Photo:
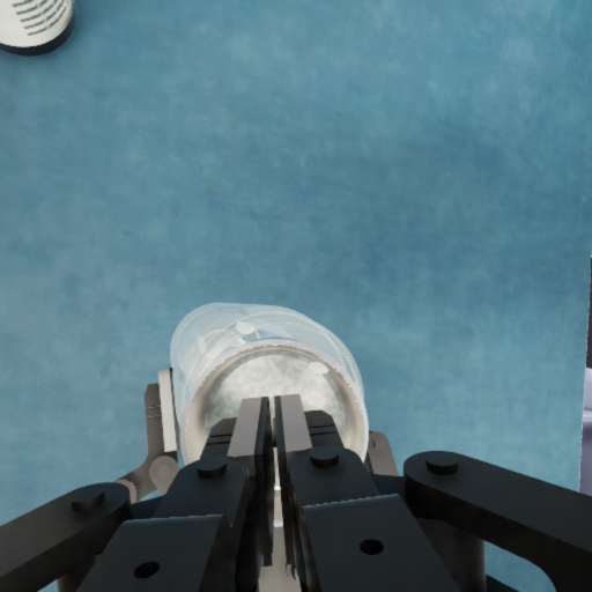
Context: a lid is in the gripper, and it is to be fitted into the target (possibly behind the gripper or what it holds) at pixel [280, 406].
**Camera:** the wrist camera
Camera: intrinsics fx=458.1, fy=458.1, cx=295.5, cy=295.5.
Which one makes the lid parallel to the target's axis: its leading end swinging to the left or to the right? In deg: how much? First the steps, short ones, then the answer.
Leading end at (275, 411)
30 mm back along its center line: (274, 444)
If it were straight, that would be at (303, 440)
The difference has a component of 28.1 px to the left
At about 3.85 px/mm, that's 28.1 / 3.85 = 7.3 mm
Its rear end leans asin(7.3 / 30) = 14° that way, so its leading end points to the right
=> Left, 14°
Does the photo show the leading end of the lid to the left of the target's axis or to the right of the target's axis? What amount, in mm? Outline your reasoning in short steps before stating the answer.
Leading end at (275, 411), target at (280, 406)
Gap along the axis ≈ 8.2 mm
Pushed straight in, it lands at (270, 405)
Its miss has a component of 10.6 px to the left
Scale that way ≈ 2.92 px/mm
Offset = 10.6 / 2.92 = 3.6 mm
=> Left, 3.6 mm
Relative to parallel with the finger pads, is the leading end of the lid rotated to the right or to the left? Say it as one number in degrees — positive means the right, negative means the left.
0
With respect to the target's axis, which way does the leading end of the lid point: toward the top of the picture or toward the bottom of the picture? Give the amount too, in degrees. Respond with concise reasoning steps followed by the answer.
Leading end at (275, 411)
30 mm back along its center line: (274, 444)
If it were straight, that would be at (303, 440)
The difference has a component of 2.5 px toward the bottom of the picture
At about 3.97 px/mm, that's 2.5 / 3.97 = 0.6 mm
Its rear end leans asin(0.6 / 30) = 1° that way, so its leading end points toward the top of the picture
=> Up, 1°
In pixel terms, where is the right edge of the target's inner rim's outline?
(355, 401)
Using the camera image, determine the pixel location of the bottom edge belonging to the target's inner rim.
(280, 487)
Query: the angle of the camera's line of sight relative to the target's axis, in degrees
20°
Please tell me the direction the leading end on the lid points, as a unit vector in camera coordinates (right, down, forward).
[-0.03, -0.02, 1.00]
